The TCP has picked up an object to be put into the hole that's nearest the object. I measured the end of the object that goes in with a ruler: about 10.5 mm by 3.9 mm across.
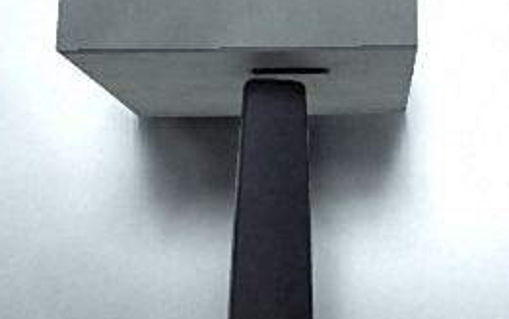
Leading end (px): [275, 79]
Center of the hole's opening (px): [289, 70]
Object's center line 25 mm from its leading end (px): [272, 241]
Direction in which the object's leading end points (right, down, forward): [-0.02, -0.94, 0.35]
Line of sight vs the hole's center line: 78 deg
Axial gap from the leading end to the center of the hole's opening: 1 mm
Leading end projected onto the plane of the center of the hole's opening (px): [275, 70]

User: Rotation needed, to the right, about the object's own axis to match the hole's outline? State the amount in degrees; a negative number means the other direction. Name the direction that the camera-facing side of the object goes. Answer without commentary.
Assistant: -16

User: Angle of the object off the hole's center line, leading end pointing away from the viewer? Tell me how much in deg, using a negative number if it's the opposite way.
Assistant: 4
